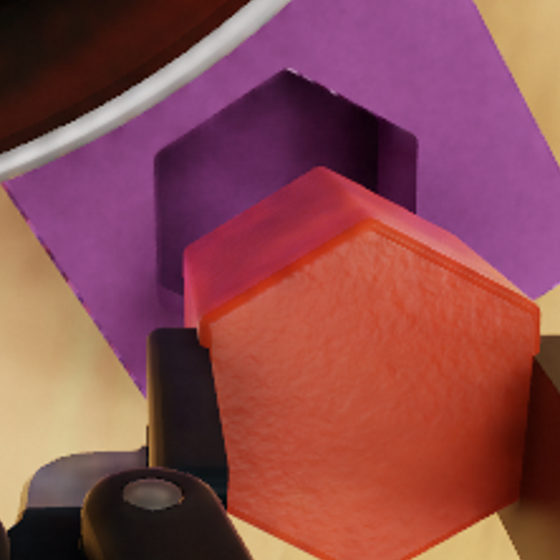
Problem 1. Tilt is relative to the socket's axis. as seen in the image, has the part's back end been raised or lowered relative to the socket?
it's been raised.
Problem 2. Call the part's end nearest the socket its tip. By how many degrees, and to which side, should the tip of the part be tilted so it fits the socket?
9° to the left
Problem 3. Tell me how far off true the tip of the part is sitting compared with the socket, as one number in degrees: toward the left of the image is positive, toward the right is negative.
-9°
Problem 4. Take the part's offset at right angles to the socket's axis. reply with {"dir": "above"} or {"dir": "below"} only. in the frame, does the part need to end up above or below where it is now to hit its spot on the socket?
{"dir": "above"}
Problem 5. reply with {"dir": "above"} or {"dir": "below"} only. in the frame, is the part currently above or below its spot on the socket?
{"dir": "below"}
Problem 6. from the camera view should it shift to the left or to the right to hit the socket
to the left
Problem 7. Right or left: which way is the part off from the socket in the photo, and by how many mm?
Right, 2.2 mm
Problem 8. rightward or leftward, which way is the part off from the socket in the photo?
rightward
